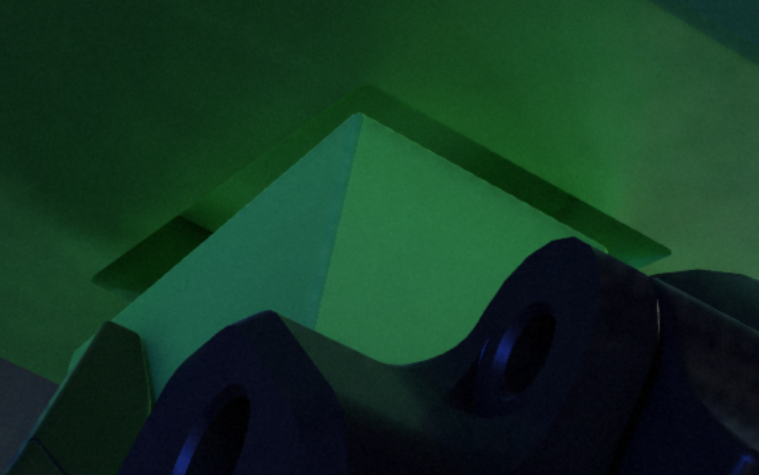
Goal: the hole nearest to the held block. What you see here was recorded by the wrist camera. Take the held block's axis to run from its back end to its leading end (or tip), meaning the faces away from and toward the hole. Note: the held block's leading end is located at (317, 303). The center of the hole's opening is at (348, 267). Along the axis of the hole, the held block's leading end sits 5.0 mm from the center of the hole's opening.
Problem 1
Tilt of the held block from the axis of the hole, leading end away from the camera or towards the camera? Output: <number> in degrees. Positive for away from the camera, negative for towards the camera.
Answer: 8

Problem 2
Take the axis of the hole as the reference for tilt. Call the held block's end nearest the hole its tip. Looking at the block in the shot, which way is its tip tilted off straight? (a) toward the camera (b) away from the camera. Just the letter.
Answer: b

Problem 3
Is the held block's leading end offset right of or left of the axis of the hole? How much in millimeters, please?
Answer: Left, 2 mm

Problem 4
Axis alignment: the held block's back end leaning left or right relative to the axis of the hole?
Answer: Right

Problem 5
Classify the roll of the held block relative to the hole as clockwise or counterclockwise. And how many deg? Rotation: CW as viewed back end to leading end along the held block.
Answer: Clockwise, 1°

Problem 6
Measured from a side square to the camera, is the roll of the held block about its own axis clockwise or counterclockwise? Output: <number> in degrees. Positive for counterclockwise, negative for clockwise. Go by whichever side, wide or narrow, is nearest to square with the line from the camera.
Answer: -25
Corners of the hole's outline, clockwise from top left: (87, 280), (365, 81), (676, 252), (336, 402)
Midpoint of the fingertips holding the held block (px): (215, 417)
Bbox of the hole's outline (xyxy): [87, 81, 676, 402]
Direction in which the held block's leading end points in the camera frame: [0.21, -0.81, 0.55]
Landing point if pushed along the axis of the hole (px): (330, 261)
